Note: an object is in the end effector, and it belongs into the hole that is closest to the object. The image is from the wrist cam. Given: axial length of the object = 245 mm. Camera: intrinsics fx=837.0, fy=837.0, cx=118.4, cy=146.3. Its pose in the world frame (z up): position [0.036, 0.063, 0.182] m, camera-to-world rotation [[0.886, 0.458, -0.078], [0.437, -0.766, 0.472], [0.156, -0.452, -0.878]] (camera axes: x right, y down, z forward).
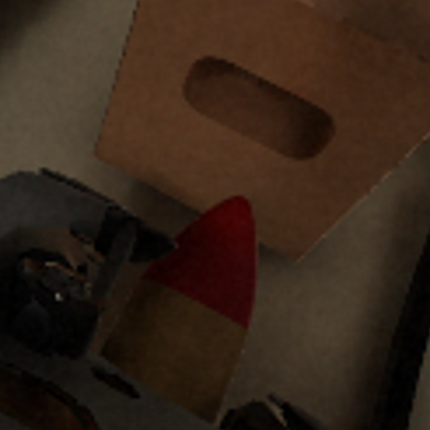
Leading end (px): (242, 199)
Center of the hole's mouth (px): (256, 110)
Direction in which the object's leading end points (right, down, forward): [0.44, -0.81, 0.37]
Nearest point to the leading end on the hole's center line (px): (236, 151)
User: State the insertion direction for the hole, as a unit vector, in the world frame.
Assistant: [0.00, 1.00, 0.00]
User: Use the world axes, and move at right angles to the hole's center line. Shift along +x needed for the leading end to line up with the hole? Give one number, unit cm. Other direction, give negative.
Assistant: -0.61
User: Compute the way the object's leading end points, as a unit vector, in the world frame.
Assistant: [-0.01, 0.99, 0.11]
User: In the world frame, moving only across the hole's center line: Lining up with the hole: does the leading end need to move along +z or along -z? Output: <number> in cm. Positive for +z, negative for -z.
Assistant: 1.52
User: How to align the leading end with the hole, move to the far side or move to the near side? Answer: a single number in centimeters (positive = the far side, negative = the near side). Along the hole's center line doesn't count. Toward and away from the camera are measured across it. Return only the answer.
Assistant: -1.57
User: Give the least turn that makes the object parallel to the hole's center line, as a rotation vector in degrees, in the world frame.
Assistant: [-6, 0, -1]
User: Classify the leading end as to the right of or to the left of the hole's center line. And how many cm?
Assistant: Right, 0.49 cm
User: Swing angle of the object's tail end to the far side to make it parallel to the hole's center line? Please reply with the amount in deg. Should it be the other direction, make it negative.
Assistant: -6
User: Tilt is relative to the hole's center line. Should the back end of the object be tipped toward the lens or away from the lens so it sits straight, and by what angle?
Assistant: Toward the lens, 6°
